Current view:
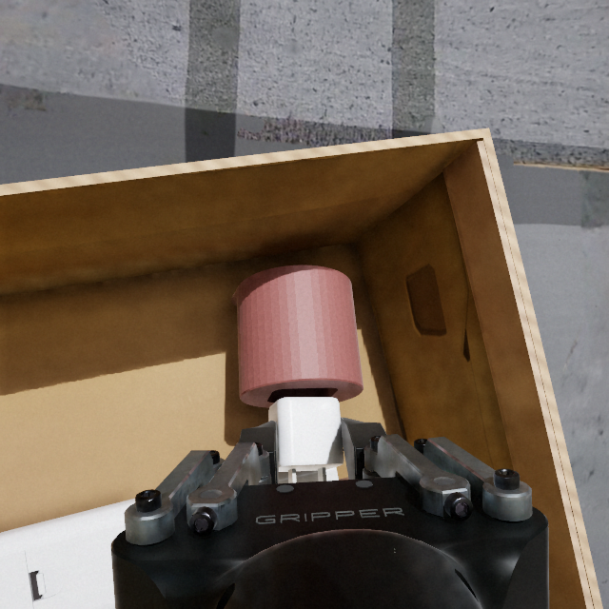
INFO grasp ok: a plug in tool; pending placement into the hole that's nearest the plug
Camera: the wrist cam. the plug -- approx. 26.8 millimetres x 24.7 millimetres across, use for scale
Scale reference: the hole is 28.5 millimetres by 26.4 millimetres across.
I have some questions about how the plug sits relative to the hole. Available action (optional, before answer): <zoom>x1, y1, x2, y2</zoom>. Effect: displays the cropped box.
<zoom>240, 370, 380, 510</zoom>
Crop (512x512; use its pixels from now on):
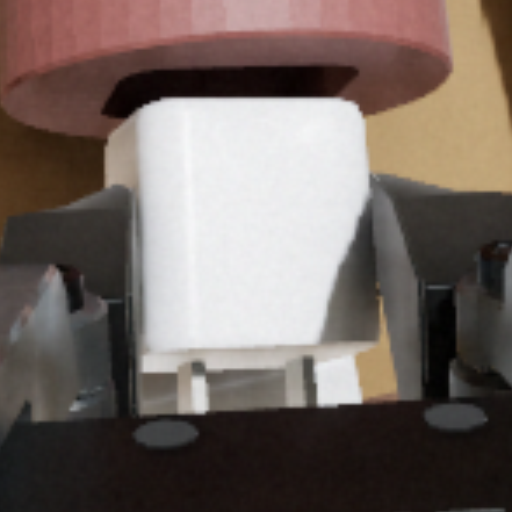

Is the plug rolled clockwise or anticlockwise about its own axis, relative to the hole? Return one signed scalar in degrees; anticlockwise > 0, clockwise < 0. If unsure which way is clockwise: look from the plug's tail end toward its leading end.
-5

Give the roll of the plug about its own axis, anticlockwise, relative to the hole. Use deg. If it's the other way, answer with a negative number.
-5

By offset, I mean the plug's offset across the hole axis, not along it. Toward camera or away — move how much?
5.1 mm away from the camera.

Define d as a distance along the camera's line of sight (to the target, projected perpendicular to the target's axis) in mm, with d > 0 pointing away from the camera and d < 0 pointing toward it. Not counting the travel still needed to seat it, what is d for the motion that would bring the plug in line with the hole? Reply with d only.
5.1

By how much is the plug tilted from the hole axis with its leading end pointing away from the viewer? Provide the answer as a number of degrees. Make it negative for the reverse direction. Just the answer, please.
-1

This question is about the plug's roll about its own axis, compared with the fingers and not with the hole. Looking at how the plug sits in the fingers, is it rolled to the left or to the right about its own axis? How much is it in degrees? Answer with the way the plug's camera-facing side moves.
Right, 15°
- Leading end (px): [231, 115]
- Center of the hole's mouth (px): [227, 93]
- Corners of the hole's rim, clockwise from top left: [125, 69], [370, 63], [316, 113], [94, 120]
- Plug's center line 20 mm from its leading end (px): [241, 291]
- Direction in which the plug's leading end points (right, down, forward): [-0.06, -0.93, 0.37]
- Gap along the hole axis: 3.8 mm
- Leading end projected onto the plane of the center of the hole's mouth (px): [228, 83]
